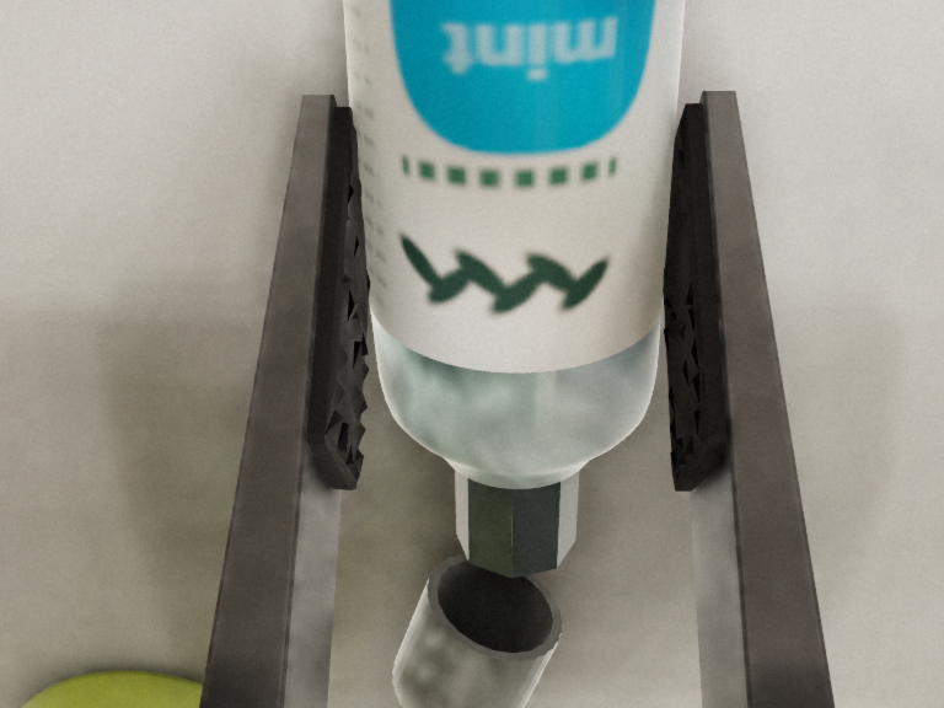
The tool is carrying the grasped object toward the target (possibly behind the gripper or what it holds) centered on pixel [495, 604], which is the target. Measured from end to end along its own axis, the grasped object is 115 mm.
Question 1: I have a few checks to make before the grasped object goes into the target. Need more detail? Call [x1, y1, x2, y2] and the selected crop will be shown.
[290, 70, 870, 650]
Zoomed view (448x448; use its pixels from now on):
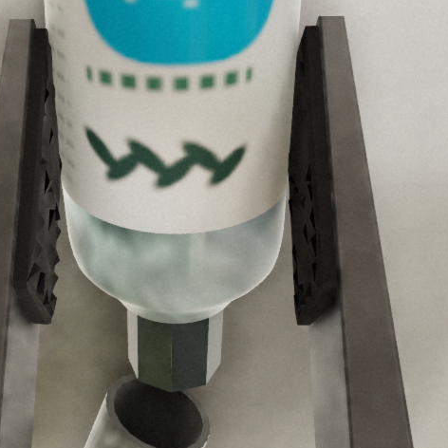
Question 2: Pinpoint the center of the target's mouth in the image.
(158, 412)
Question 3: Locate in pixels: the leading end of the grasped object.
(174, 360)
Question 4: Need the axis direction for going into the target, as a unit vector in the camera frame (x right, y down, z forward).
[-0.31, 0.82, 0.48]
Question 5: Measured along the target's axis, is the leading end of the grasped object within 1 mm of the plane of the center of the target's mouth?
no
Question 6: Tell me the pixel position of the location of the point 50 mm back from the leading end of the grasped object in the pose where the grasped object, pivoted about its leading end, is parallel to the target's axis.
(265, 160)
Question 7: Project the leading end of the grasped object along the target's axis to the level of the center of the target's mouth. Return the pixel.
(151, 409)
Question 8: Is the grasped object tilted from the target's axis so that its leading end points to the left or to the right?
right
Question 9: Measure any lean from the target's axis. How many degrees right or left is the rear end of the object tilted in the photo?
18.5° left.
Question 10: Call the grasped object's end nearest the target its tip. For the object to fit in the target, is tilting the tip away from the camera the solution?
No
